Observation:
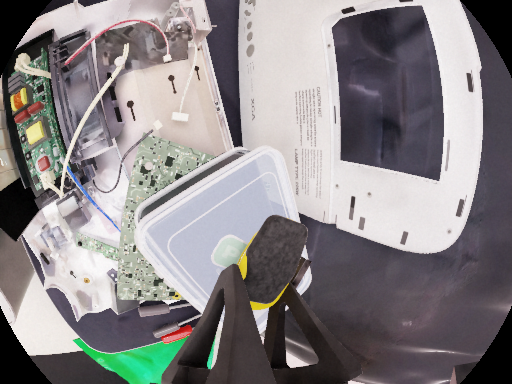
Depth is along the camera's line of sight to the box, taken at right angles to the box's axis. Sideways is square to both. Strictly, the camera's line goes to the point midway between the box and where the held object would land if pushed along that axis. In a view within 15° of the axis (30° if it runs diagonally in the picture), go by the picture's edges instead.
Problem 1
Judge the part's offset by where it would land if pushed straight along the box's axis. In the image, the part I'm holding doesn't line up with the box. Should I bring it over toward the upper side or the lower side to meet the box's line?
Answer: lower
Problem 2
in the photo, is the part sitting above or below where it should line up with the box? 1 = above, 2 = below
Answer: 1
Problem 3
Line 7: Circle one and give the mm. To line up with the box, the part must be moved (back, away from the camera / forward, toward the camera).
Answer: Back, away from the camera, 23 mm
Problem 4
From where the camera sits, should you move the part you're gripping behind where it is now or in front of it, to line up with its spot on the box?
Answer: Behind
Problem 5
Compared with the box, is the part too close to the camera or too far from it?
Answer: Too close
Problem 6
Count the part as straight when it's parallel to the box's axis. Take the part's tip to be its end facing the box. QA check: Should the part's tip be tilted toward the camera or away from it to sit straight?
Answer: The tip should be tilted 14° toward the camera.
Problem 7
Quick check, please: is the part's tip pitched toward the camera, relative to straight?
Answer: No
